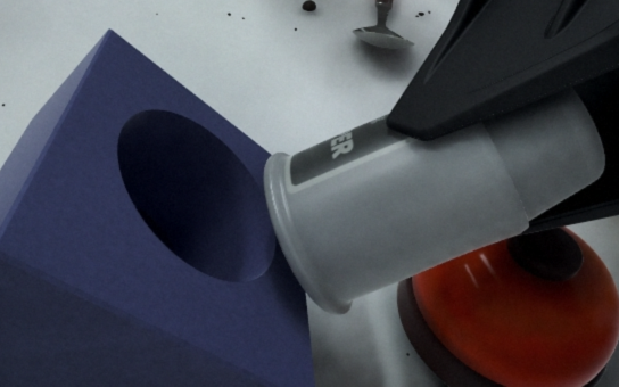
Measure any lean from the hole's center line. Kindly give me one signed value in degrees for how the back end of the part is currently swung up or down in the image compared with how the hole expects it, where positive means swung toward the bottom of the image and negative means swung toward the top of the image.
+11.7°
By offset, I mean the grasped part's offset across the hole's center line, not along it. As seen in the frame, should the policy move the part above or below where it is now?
Above
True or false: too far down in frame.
True
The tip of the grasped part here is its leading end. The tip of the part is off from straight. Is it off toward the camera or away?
toward
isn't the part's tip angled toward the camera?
yes
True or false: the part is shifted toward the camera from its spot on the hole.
False
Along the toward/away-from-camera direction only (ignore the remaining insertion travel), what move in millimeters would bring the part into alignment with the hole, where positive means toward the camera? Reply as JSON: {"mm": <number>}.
{"mm": 17.4}
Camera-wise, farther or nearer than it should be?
Farther
